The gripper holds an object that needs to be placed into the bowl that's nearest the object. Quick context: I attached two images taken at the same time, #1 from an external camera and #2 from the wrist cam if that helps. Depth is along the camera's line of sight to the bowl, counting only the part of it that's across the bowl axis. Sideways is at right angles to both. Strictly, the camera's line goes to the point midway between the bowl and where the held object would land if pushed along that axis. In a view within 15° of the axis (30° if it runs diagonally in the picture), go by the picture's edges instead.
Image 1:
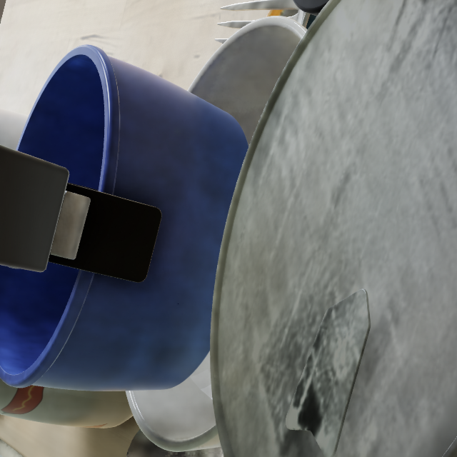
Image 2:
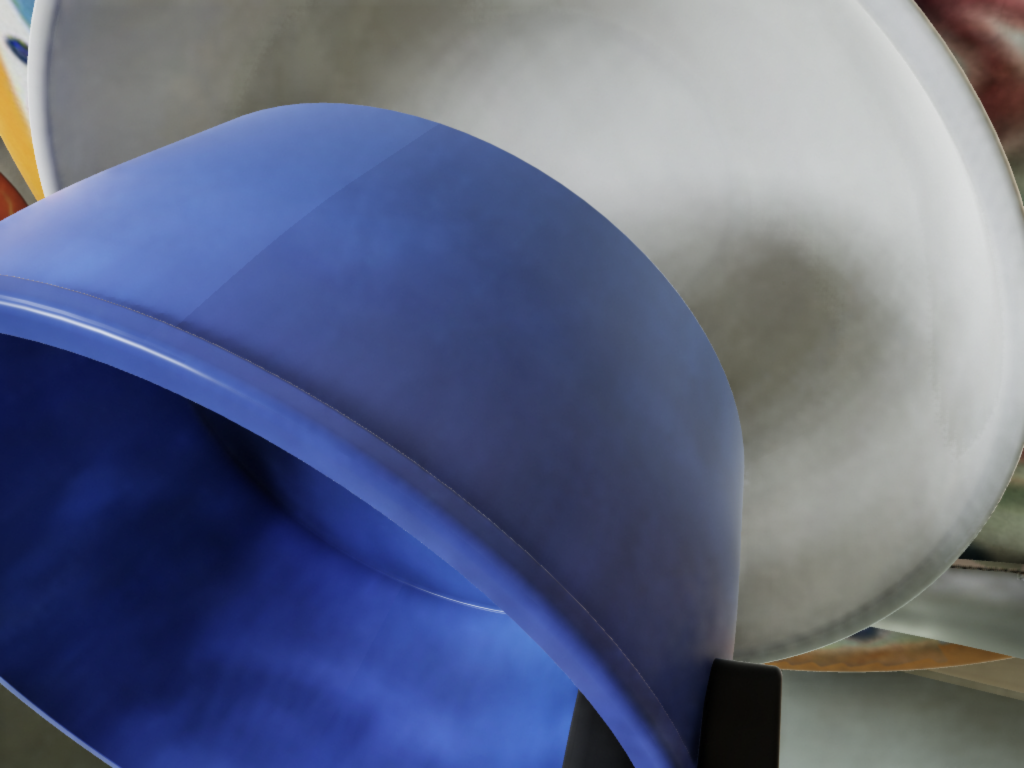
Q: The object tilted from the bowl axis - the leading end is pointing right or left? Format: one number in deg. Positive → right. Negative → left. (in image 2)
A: -1
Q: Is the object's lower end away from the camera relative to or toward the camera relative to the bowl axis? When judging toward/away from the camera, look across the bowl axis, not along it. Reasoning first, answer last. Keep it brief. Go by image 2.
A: Image 2: leading end at (424, 399), bowl at (466, 339)
Image 1: leading end at (188, 249), bowl at (214, 229)
Let g be the gap along the axis, d the offset away from image 2's camera, and s the offset to the right in image 2
s ≈ 0.0 mm
In image 2 it looks 10.6 mm out along the axis: 0.73 g + 0.68 d = 10.6
In image 1 it looks 8.6 mm across the axis (down is positive): 0.83 d + 0.55 s = 8.6
Solving: g = 4.9 mm, d = 10.4 mm
=> away
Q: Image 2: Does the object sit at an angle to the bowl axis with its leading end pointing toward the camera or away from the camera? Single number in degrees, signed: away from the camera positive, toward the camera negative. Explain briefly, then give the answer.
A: If it were straight, the object would be seen about 51° from end-on
It's seen about 52° from end-on
Its back end leans 52 - 51 = 1° away from the camera, so its leading end points toward the camera
=> -1
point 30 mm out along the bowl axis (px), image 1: (130, 206)
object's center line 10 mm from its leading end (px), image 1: (160, 242)
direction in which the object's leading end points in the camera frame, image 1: [0.89, 0.22, 0.40]
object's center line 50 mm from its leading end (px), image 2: (226, 692)
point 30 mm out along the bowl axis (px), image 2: (362, 488)
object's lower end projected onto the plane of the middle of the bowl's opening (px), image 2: (439, 378)
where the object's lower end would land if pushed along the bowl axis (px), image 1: (201, 252)
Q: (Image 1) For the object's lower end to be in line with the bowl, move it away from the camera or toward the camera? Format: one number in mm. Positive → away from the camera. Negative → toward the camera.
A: -5.8
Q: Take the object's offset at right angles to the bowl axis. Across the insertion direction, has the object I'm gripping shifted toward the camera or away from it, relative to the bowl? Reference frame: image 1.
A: It has shifted away from the camera.
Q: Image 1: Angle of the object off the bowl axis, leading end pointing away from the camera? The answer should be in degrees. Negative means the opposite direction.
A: 0
